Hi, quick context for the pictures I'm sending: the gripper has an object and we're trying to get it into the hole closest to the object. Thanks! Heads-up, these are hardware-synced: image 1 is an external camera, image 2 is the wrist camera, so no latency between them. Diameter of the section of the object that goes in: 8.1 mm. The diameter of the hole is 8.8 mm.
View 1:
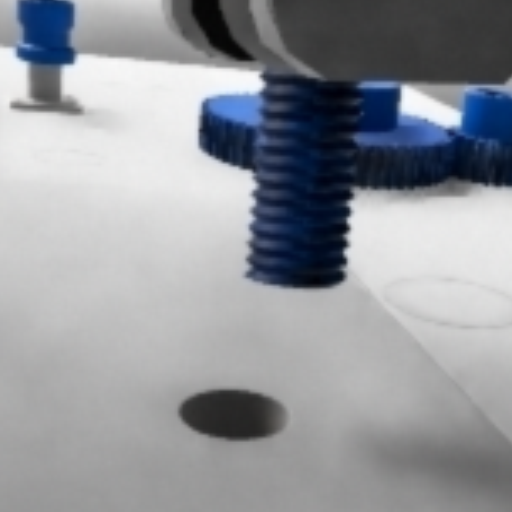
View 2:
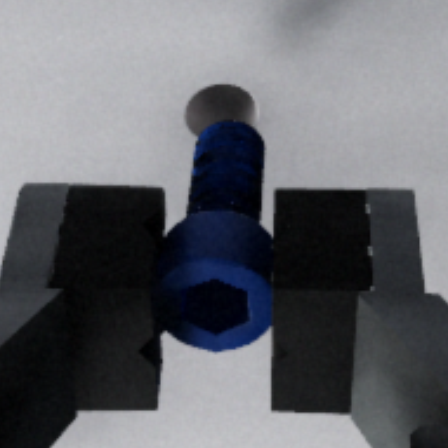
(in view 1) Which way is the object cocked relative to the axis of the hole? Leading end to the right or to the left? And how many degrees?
Right, 1°

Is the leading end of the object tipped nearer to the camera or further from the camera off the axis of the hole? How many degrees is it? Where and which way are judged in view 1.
Nearer, 7°

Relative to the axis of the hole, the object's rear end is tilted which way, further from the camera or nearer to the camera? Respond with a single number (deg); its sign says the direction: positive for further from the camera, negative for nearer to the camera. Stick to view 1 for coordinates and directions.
7

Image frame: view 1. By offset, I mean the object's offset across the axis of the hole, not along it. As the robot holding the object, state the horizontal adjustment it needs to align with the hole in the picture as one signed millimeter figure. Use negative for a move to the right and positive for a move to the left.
+4 mm

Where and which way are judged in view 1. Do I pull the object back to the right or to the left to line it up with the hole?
left

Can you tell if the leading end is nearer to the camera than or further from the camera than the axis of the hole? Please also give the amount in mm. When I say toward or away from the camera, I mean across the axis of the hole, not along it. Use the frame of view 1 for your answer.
Further, 1 mm

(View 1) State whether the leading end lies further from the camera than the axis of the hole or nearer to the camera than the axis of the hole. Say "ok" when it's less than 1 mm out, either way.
ok
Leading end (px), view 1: [295, 278]
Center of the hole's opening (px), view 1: [236, 412]
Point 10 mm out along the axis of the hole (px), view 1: [245, 300]
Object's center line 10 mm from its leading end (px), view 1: [306, 153]
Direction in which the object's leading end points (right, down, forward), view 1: [-0.12, 0.97, 0.23]
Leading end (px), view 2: [230, 146]
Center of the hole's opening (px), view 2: [221, 114]
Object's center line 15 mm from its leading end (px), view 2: [222, 225]
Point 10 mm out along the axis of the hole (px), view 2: [227, 162]
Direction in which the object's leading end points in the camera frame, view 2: [0.01, -0.55, 0.83]
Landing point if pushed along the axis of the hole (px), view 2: [223, 89]
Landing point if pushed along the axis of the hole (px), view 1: [281, 412]
